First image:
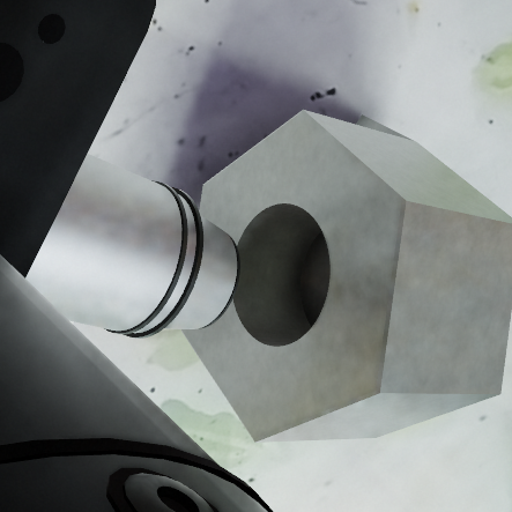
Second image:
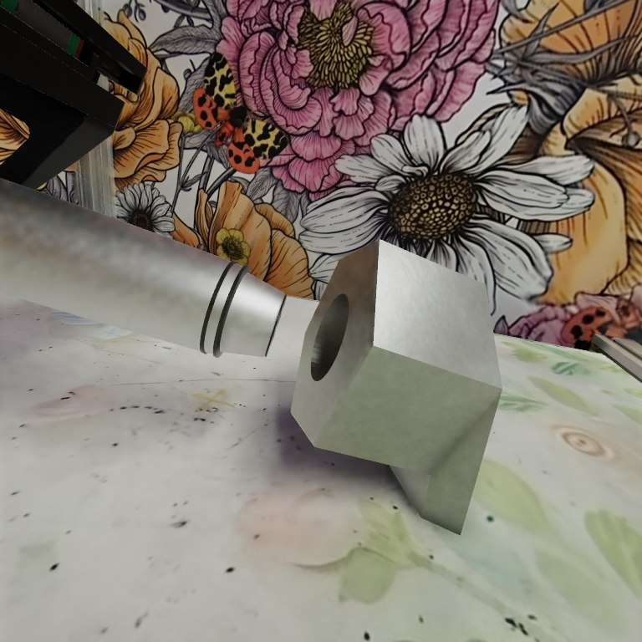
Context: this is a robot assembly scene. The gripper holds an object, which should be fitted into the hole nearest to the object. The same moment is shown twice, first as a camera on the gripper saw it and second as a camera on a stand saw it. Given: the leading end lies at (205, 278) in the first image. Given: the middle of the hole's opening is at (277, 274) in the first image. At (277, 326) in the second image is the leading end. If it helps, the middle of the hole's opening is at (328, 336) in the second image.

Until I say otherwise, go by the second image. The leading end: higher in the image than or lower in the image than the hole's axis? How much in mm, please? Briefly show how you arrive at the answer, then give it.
Leading end at (277, 326), hole at (328, 336)
Gap along the axis ≈ 20.6 mm
Pushed straight in, it lands at (328, 342)
Its miss has a component of 5.6 px down in the image
Scale that way ≈ 2.62 px/mm
Offset = 5.6 / 2.62 = 2.1 mm
Answer: 2.1 mm lower
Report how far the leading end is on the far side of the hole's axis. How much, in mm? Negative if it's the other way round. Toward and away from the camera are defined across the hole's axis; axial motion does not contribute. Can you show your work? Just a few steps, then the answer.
The second image: leading end at (277, 326), hole at (328, 336)
The first image: leading end at (205, 278), hole at (277, 274)
Let g be the gap along the axis, d the offset away from the second image's camera, and s the offset downward in the second image
s ≈ 2.1 mm
In the second image it looks 18.8 mm out along the axis: 0.96 g + 0.29 d = 18.8
In the first image it looks 3.2 mm across the axis (down is positive): -1.0 d - 0.08 s = 3.2
Solving: g = 20.6 mm, d = -3.4 mm
Answer: -3.4
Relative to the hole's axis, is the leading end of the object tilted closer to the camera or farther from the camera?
Closer
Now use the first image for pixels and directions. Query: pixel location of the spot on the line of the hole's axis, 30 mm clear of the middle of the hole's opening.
(181, 262)
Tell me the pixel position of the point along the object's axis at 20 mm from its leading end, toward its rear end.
(138, 257)
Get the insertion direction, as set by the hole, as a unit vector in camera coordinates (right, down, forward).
[0.79, 0.15, 0.60]
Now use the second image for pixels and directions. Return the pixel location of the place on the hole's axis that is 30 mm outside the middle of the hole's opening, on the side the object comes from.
(253, 312)
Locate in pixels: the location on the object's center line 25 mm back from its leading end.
(210, 303)
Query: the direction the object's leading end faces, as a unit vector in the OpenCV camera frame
[0.94, 0.32, 0.10]
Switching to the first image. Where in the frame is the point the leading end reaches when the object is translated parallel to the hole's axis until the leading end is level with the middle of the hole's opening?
(269, 285)
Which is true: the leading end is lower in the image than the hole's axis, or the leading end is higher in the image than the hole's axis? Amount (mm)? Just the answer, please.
3.1 mm lower
